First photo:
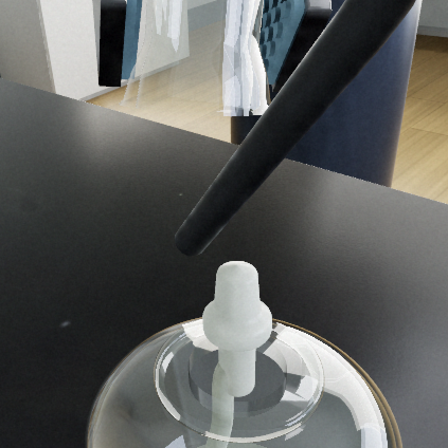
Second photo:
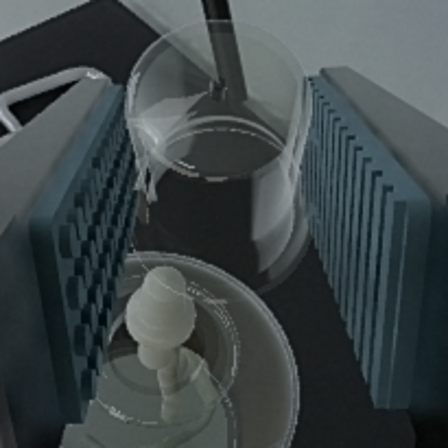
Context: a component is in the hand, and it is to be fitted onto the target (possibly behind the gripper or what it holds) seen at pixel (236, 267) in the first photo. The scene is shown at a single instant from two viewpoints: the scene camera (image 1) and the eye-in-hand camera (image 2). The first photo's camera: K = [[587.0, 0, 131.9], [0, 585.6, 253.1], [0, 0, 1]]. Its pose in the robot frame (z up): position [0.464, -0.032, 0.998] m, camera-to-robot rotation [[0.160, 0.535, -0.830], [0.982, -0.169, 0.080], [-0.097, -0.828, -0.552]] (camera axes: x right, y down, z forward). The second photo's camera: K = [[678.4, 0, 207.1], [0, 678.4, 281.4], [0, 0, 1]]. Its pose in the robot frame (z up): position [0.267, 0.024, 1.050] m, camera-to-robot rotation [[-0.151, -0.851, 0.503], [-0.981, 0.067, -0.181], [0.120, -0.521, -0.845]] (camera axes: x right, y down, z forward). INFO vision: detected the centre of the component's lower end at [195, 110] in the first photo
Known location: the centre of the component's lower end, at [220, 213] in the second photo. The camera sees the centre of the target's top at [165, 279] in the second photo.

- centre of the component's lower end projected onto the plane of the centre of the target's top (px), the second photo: [198, 312]
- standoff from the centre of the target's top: 37.9 mm
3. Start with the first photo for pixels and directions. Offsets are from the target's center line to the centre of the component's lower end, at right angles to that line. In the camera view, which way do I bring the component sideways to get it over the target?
To the right
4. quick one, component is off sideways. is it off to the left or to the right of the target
to the left
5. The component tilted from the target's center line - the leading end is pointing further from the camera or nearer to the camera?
nearer
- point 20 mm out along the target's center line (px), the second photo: [172, 230]
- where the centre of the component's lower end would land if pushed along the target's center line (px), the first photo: [201, 251]
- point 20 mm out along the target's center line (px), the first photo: [236, 195]
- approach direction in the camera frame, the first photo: [0.10, 0.83, 0.55]
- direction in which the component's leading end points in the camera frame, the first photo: [-0.05, 0.95, 0.31]
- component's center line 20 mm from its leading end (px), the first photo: [203, 13]
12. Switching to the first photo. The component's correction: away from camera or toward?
Toward the camera.
